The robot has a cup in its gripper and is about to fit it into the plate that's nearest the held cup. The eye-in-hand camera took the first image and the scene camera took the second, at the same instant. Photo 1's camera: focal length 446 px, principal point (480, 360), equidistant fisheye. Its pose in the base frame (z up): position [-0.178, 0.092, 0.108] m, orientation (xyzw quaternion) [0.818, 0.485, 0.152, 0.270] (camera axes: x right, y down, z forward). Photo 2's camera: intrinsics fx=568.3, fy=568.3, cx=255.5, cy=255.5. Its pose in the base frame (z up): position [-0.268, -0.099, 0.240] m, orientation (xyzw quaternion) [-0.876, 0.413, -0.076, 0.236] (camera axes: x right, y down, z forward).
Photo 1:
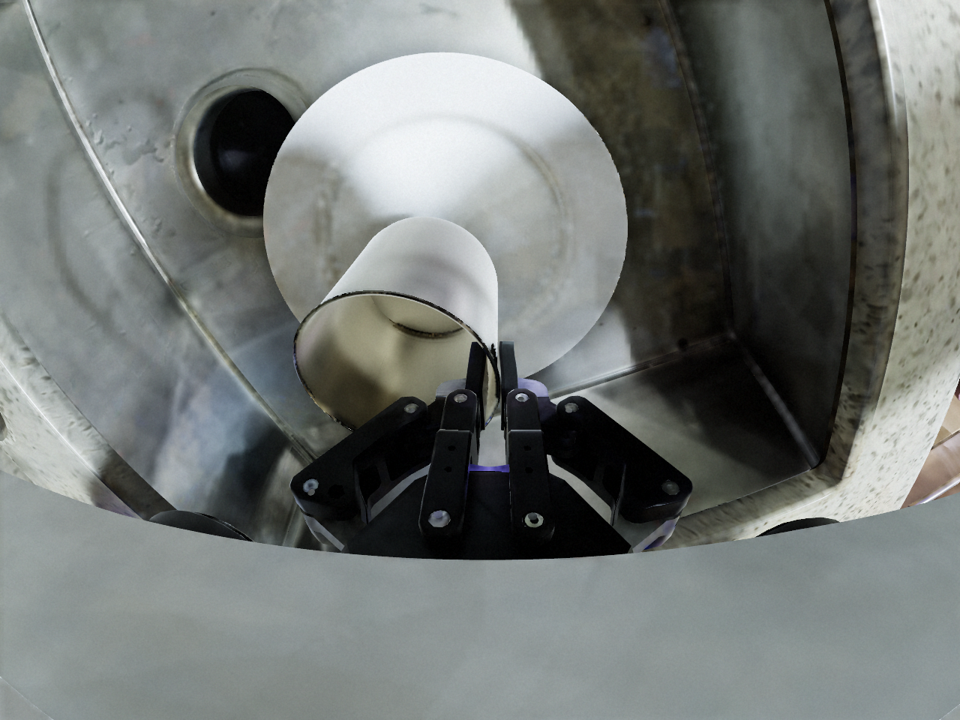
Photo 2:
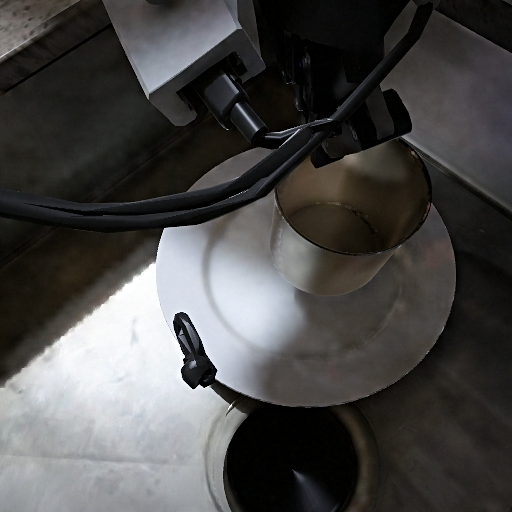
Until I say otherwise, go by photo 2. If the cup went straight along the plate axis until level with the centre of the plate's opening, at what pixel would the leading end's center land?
(324, 256)

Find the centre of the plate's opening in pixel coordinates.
(306, 258)

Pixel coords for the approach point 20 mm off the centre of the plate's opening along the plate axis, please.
(307, 245)

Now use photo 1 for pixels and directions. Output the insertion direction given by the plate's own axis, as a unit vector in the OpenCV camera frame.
[0.01, -0.59, 0.81]

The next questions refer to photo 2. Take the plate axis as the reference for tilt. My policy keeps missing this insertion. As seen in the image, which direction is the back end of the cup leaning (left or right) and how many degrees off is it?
Right, 7 degrees

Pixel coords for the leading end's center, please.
(325, 248)

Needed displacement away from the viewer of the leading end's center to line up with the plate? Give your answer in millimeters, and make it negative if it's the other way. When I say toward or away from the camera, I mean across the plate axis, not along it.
-2.6

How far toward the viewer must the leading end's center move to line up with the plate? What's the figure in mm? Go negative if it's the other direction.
+2.6

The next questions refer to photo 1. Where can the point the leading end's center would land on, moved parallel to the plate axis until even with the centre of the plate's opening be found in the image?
(431, 270)

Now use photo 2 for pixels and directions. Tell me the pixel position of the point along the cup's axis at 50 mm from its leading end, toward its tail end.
(338, 210)

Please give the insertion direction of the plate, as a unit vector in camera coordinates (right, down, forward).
[0.06, 0.48, 0.88]

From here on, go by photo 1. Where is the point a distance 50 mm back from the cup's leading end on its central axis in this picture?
(415, 334)

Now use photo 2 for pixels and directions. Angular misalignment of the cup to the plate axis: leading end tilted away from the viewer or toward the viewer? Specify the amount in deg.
Toward, 1°

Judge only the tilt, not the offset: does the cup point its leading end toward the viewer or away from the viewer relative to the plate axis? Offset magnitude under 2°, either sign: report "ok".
ok

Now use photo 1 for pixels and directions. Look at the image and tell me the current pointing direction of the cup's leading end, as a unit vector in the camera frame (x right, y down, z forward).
[0.05, -0.68, 0.73]

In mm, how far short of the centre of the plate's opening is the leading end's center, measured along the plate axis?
12.6 mm

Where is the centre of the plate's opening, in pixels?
(436, 250)

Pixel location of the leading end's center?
(429, 279)

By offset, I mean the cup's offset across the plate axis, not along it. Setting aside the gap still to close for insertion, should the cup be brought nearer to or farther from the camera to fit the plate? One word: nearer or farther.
nearer

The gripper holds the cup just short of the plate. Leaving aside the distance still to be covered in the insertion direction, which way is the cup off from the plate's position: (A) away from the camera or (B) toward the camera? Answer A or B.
A
